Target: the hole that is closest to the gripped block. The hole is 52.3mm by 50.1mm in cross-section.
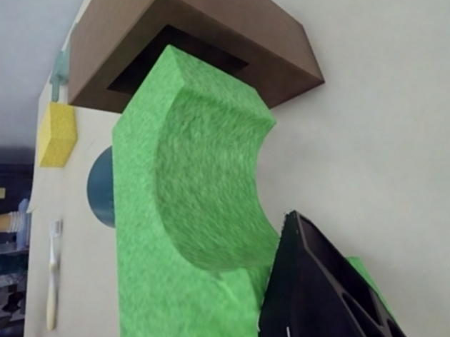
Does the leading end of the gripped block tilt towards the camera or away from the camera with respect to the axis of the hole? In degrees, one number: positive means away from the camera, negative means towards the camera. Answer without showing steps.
20
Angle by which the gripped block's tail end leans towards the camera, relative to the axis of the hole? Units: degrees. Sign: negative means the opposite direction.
20
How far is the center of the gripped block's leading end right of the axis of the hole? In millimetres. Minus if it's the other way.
1
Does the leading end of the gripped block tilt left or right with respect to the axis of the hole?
Left
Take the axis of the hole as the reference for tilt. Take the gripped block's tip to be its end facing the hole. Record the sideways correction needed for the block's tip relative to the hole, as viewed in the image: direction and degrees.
Right, 6°
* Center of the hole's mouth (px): (178,76)
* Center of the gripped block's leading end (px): (184,107)
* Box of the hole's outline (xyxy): [105, 23, 250, 106]
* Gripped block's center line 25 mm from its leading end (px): (197,150)
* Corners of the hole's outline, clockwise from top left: (167,23), (250,63), (184,106), (105,89)
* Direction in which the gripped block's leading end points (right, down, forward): [-0.25, -0.70, 0.66]
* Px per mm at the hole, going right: 2.0
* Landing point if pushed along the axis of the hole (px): (179,76)
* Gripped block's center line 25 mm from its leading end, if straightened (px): (192,159)
